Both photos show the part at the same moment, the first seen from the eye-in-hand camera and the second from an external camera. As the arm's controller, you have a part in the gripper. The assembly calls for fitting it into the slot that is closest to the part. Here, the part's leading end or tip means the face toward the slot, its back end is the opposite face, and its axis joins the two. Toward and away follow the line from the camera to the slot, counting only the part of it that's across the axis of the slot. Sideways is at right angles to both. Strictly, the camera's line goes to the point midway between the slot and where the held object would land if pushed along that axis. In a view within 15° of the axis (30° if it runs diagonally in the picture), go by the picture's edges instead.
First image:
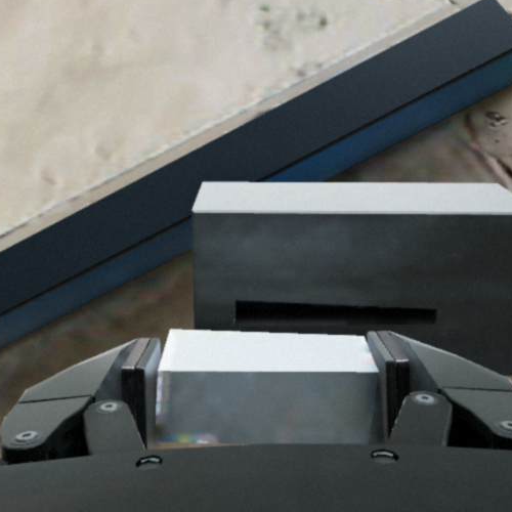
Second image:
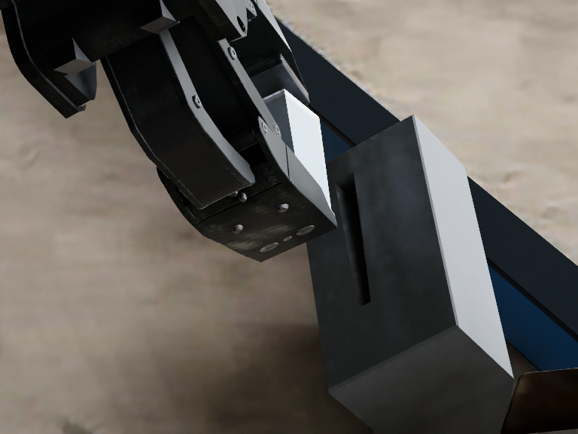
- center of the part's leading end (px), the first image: (266, 333)
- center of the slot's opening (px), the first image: (334, 312)
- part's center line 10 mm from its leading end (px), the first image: (266, 353)
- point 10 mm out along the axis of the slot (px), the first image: (339, 328)
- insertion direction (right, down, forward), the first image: [0.03, -0.23, 0.97]
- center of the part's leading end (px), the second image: (325, 170)
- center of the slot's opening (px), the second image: (356, 238)
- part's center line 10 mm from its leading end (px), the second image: (307, 153)
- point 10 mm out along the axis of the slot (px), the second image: (338, 221)
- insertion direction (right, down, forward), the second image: [0.56, 0.51, 0.65]
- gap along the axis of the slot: 15 mm
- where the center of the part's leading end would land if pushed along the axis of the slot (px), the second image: (350, 194)
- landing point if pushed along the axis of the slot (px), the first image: (266, 309)

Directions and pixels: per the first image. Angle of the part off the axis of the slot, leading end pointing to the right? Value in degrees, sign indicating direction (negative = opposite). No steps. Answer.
0.8

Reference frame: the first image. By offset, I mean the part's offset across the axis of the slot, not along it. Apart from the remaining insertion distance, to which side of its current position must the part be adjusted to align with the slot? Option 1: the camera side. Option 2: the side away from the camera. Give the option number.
2

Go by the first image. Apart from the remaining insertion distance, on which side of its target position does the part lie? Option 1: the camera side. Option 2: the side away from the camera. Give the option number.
1
